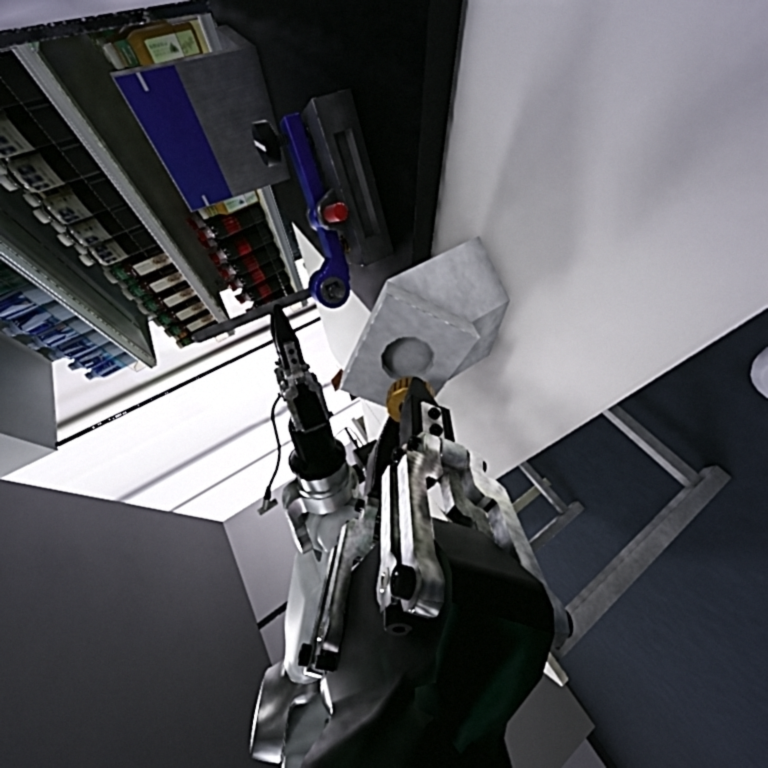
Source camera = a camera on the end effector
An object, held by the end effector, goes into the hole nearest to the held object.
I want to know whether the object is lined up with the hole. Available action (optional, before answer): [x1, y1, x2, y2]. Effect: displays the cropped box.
[340, 310, 470, 440]
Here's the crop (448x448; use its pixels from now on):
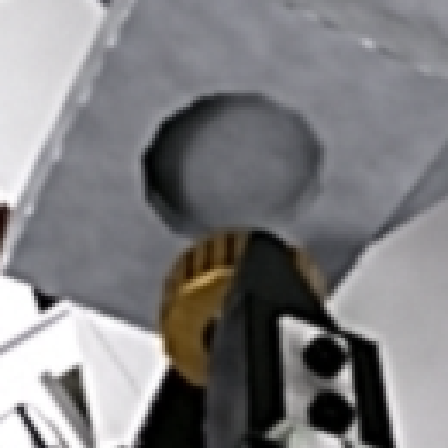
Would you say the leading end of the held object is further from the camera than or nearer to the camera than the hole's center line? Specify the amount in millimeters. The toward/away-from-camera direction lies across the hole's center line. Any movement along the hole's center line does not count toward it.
13.9 mm further
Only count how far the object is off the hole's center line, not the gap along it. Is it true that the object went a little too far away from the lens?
Yes
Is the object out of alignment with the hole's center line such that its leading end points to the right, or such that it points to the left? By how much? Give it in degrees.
3° right
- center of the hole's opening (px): (232, 174)
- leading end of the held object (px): (243, 295)
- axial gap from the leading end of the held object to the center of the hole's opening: 18.4 mm
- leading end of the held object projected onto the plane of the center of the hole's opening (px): (238, 236)
